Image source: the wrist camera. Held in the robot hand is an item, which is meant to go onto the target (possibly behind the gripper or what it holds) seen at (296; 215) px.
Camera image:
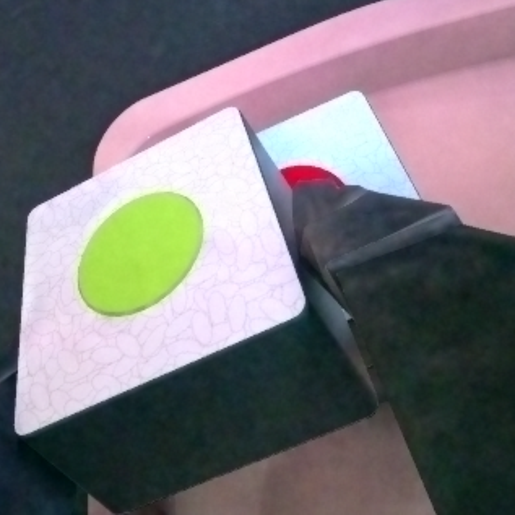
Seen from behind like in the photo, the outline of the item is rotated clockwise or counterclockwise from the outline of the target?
counterclockwise

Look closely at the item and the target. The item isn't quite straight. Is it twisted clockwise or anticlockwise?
anticlockwise

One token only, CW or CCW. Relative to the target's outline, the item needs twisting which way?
CW

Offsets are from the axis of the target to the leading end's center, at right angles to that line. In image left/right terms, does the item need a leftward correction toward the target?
No

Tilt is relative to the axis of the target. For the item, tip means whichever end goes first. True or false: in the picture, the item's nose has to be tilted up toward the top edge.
True

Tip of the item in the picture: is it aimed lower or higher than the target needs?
lower

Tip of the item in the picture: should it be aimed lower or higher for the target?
higher

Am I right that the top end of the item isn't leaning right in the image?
Yes

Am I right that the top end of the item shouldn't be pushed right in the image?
No

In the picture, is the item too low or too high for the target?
It's too low in the picture.
